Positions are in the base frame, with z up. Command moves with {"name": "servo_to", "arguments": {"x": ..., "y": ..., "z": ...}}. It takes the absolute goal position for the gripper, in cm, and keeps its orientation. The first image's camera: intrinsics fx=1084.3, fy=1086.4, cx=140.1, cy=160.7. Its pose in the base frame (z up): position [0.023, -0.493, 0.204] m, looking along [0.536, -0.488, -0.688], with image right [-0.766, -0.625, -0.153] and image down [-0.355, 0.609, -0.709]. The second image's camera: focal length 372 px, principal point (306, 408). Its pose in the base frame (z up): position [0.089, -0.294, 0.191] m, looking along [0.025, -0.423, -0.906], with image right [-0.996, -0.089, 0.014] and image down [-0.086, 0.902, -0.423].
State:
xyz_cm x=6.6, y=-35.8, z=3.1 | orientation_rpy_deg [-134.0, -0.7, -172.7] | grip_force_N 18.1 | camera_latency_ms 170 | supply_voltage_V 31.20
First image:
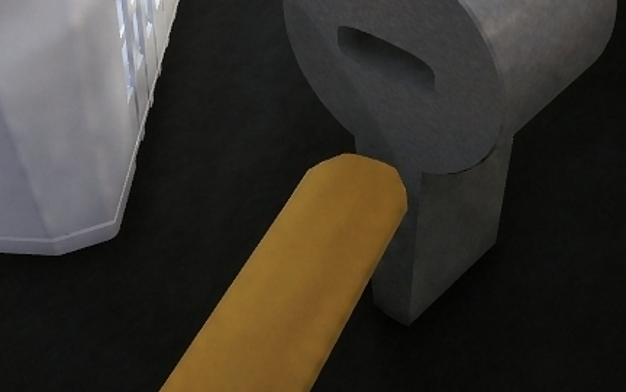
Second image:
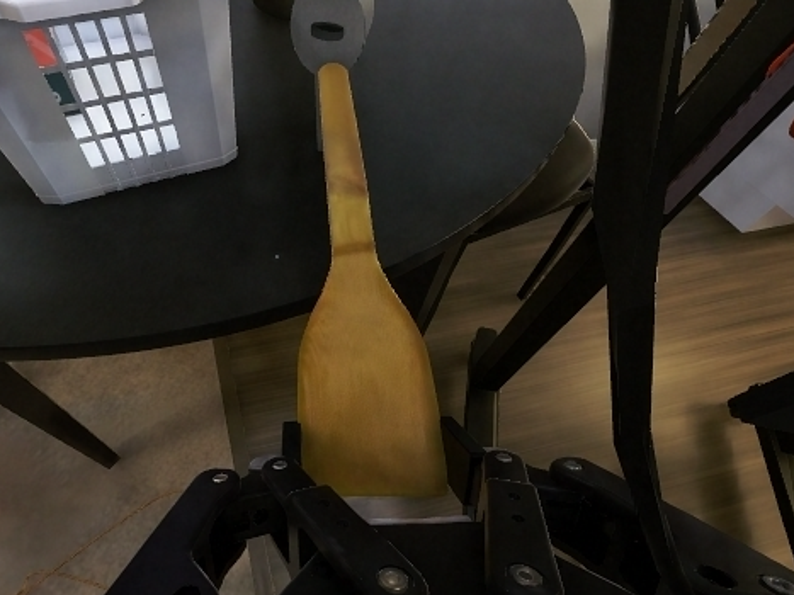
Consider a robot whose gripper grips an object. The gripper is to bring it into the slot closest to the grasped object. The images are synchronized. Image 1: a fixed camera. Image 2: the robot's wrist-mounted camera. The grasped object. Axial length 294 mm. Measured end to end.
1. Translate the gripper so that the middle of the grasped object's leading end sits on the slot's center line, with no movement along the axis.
{"name": "servo_to", "arguments": {"x": 7.3, "y": -35.9, "z": 4.5}}
